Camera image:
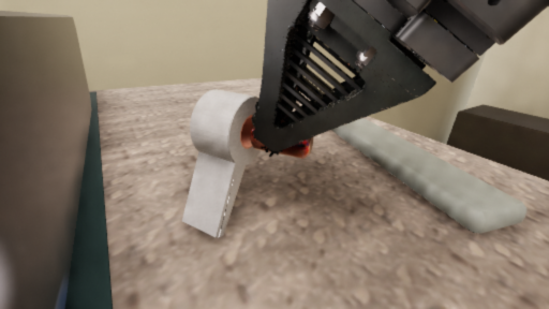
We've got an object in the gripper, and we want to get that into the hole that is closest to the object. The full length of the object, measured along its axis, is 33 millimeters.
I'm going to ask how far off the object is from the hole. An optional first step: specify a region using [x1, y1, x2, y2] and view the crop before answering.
[200, 60, 330, 190]
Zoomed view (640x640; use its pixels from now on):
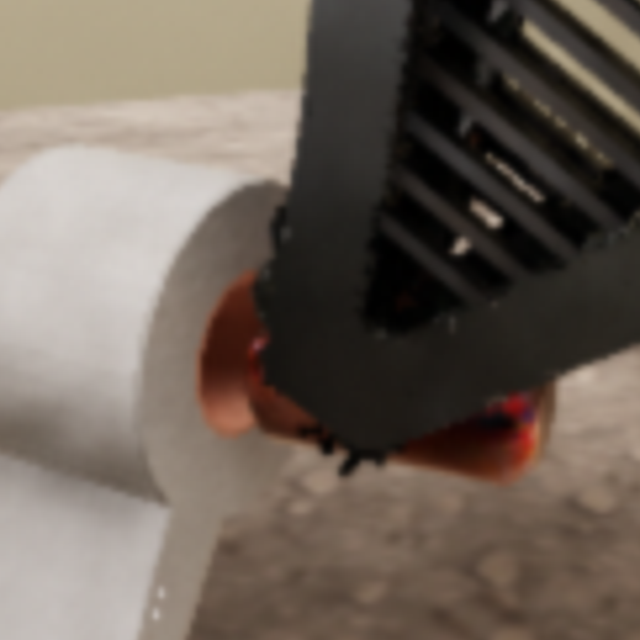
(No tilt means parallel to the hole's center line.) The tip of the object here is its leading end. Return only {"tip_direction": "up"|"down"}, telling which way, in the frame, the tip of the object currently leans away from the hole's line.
{"tip_direction": "down"}
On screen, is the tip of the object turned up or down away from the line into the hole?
down
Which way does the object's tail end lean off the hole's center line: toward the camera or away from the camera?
away
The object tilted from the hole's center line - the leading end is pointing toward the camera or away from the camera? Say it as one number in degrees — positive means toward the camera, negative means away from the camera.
8.0
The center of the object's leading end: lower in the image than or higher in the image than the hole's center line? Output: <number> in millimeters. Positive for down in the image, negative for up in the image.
1.1
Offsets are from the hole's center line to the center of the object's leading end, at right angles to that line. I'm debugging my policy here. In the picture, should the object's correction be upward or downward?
Upward
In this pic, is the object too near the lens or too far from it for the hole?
Too far
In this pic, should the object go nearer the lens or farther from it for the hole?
Nearer
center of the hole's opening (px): [246, 354]
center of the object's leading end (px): [266, 369]
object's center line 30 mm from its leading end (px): [518, 419]
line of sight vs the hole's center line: 58.9°
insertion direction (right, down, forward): [-0.87, -0.24, 0.42]
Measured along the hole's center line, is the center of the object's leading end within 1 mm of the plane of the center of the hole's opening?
yes
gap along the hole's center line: 0.9 mm
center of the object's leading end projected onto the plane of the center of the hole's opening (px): [259, 367]
